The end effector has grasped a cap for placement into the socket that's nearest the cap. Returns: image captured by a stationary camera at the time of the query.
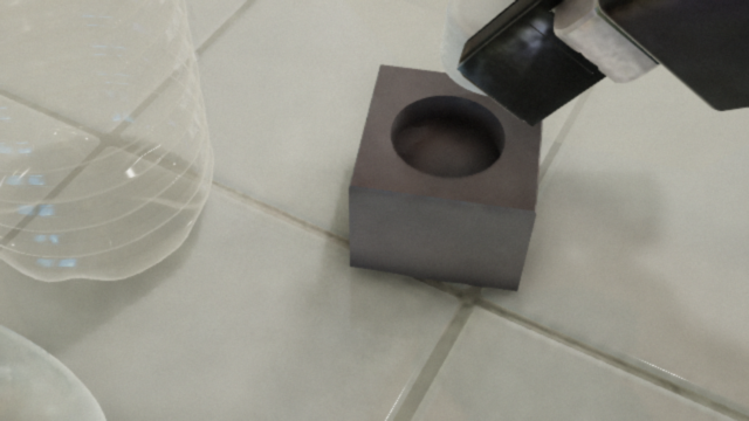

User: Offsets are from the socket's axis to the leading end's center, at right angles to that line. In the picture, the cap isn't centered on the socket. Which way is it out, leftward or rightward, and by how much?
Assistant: Rightward, 9 mm
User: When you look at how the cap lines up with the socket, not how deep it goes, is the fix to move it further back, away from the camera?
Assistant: No
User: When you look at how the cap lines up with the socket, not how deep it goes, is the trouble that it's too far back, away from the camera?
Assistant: Yes
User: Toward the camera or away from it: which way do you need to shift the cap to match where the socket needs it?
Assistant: Toward
